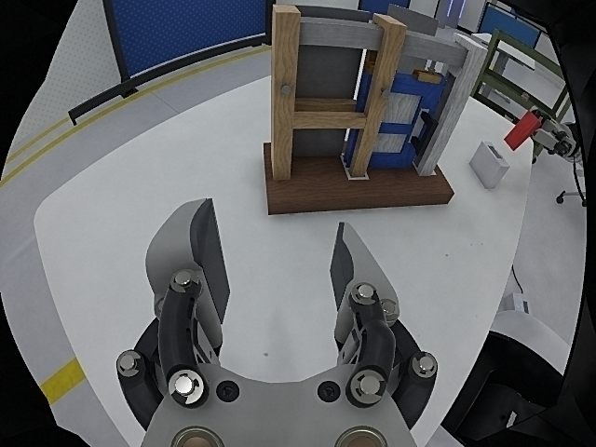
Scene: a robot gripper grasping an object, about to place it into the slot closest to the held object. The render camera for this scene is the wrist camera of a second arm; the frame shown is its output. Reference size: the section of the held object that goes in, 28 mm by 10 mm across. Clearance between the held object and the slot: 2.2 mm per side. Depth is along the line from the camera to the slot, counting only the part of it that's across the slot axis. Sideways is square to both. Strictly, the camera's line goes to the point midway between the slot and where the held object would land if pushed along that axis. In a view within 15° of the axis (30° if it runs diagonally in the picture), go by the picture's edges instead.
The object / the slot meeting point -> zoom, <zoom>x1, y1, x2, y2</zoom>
<zoom>460, 90, 560, 190</zoom>
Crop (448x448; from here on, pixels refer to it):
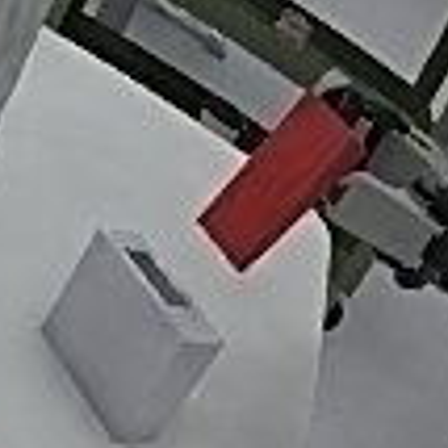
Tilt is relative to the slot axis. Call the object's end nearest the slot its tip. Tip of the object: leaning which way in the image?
Left
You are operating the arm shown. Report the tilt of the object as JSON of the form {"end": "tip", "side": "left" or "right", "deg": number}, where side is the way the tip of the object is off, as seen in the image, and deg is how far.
{"end": "tip", "side": "left", "deg": 12}
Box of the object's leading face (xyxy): [194, 219, 241, 276]
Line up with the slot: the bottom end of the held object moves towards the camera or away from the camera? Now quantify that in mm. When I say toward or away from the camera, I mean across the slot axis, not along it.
Unclear from this view: probably between 3.0 mm towards and 14.0 mm away. I'd look again from closer, or from another side.
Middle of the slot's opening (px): (156, 277)
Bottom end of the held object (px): (218, 247)
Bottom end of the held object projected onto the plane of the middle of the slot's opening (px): (181, 305)
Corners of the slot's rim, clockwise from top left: (122, 248), (146, 251), (191, 308), (167, 306)
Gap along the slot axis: 28.9 mm
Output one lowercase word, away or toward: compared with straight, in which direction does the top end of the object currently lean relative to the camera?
away
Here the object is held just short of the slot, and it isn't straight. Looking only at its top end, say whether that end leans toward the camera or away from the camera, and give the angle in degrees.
Away from the camera, 17°
